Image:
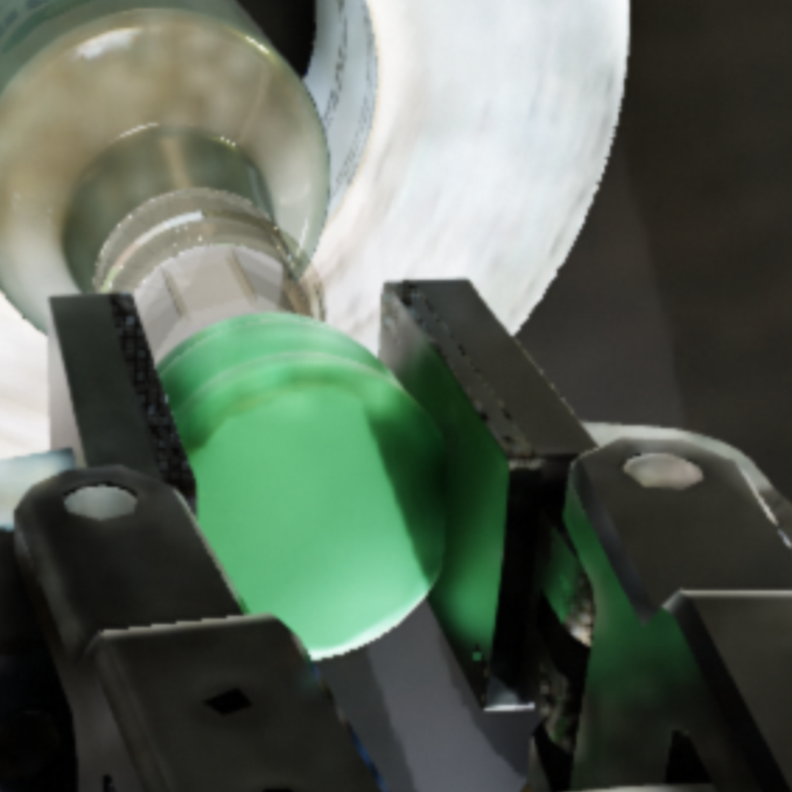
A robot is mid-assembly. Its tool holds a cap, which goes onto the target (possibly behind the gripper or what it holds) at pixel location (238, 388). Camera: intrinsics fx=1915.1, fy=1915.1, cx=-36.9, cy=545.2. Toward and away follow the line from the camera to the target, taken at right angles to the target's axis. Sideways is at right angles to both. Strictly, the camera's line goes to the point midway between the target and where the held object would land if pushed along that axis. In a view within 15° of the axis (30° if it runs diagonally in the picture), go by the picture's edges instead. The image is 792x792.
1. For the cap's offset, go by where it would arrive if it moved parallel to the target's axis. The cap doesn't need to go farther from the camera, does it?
Yes, it does.
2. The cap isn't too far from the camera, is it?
No, it isn't.
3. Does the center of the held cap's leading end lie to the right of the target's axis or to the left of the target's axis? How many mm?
left, 0.4 mm
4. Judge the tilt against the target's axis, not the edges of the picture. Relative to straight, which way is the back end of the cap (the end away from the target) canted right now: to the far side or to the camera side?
Camera side
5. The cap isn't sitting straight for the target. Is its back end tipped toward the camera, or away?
Toward
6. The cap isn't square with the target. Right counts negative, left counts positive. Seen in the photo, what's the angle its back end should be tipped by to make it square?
3.0°
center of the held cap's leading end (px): (260, 449)
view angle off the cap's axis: 21.8°
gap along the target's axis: 27.2 mm
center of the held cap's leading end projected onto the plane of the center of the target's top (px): (210, 336)
